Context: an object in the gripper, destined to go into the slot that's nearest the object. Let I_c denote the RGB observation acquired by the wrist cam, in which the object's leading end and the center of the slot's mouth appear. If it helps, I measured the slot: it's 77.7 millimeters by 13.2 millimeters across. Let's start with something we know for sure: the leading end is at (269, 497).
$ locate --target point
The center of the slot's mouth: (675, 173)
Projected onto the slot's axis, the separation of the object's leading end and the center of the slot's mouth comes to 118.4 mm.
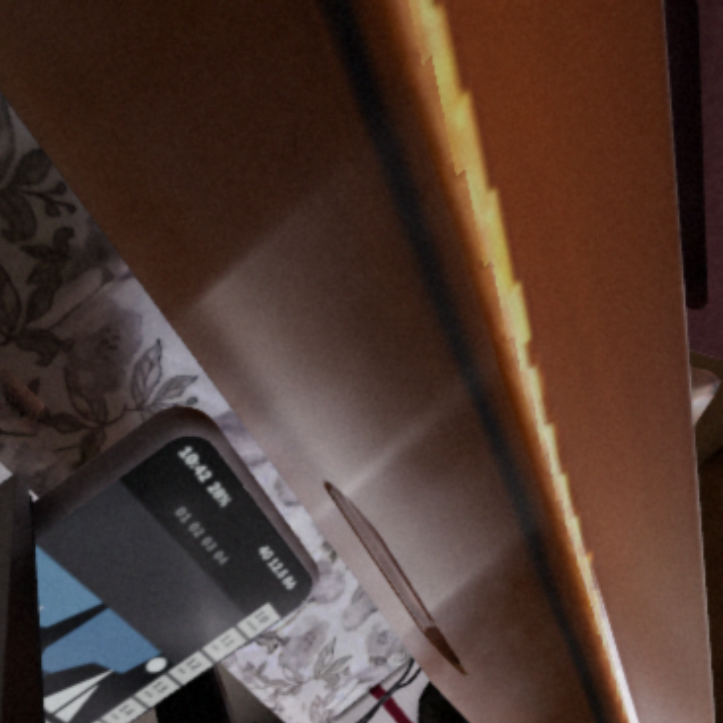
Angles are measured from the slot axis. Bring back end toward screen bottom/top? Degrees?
Toward screen bottom, 4°

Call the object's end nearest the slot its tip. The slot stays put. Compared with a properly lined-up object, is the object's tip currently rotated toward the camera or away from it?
The tip is rotated 4° toward the camera.

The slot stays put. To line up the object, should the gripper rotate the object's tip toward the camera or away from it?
Rotate the tip 4° away from the camera.

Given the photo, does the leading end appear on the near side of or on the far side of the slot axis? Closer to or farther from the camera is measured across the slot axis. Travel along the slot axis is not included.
Far side

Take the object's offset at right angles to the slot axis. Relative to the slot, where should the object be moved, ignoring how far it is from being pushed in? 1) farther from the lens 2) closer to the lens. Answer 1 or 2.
2
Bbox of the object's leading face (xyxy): [200, 402, 326, 577]
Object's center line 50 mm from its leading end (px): (116, 605)
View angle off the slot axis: 49°
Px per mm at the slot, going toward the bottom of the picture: 4.4
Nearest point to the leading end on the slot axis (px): (278, 501)
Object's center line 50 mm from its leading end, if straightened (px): (122, 619)
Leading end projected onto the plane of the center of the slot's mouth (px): (622, 205)
